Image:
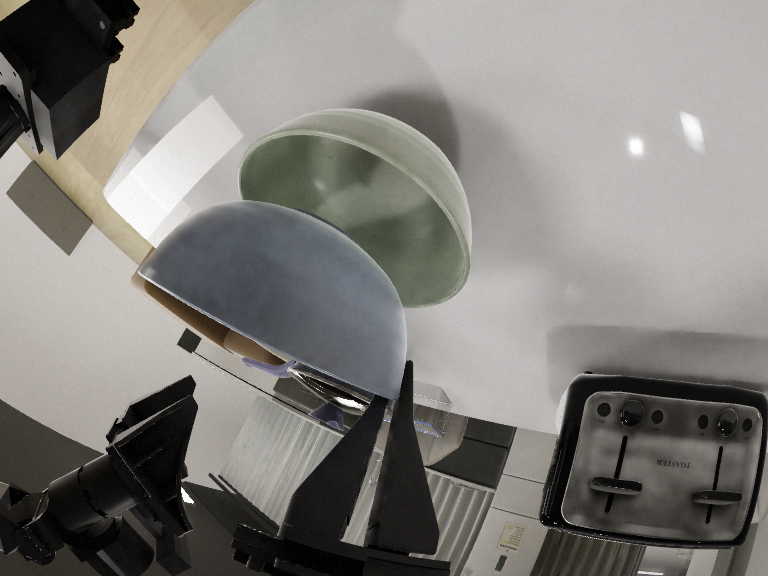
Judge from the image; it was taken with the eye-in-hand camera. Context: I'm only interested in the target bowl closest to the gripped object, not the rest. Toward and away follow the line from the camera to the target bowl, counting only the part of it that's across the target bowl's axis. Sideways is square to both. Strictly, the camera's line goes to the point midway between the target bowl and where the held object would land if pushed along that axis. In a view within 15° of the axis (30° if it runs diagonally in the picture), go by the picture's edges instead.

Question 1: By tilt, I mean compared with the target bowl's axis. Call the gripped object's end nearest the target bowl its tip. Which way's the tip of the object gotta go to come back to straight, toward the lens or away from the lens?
Away

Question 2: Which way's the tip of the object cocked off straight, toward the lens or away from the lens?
Toward

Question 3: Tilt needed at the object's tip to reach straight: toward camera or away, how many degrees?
Away, 8°

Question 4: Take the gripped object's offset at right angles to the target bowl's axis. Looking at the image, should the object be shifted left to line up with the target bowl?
No

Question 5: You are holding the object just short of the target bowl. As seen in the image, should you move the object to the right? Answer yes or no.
Yes

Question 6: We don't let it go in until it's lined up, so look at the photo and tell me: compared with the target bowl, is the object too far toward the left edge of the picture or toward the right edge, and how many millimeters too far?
Toward the left edge, 11.7 mm
